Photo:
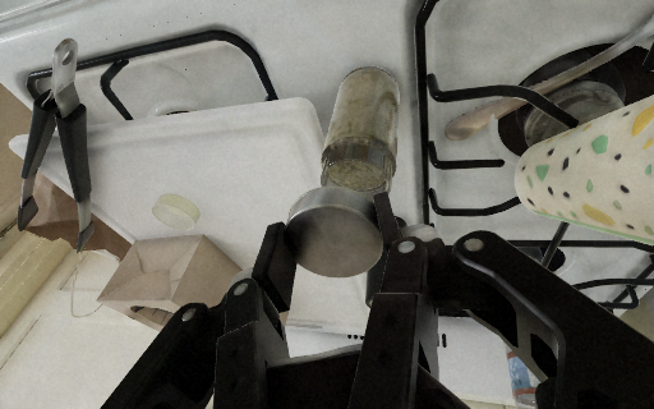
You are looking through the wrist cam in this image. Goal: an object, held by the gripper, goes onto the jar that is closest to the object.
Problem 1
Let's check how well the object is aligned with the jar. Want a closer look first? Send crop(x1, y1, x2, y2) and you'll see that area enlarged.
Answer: crop(250, 120, 450, 320)
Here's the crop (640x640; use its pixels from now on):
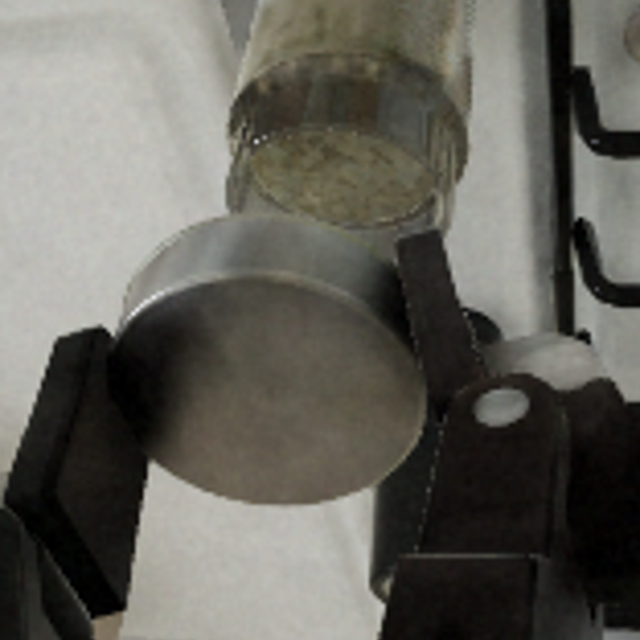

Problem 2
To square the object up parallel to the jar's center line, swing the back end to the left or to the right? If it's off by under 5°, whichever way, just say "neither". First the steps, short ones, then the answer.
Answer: Leading end at (273, 337)
10 mm back along its center line: (265, 383)
If it were straight, that would be at (263, 394)
The difference has a component of 0.7 px to the right
At about 7.09 px/mm, that's 0.7 / 7.09 = 0.1 mm
Its back end leans asin(0.1 / 10) = 1° that way, so its leading end points to the left
Answer: neither

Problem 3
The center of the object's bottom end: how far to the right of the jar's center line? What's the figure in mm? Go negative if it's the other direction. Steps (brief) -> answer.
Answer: Leading end at (273, 337), jar at (336, 209)
Gap along the axis ≈ 30.2 mm
Pushed straight on, it lands at (300, 190)
Its miss has a component of 38.8 px to the left
Scale that way ≈ 5.98 px/mm
Offset = 38.8 / 5.98 = 6.5 mm
Answer: -6.5

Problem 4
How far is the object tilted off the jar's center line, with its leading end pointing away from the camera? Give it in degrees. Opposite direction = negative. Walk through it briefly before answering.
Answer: If it were straight, the object would be seen about 55° from end-on
It's seen about 41° from end-on
Its back end leans 55 - 41 = 14° nearer to the camera, so its leading end points further from the camera
Answer: 14
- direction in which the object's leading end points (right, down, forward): [0.14, -0.60, 0.79]
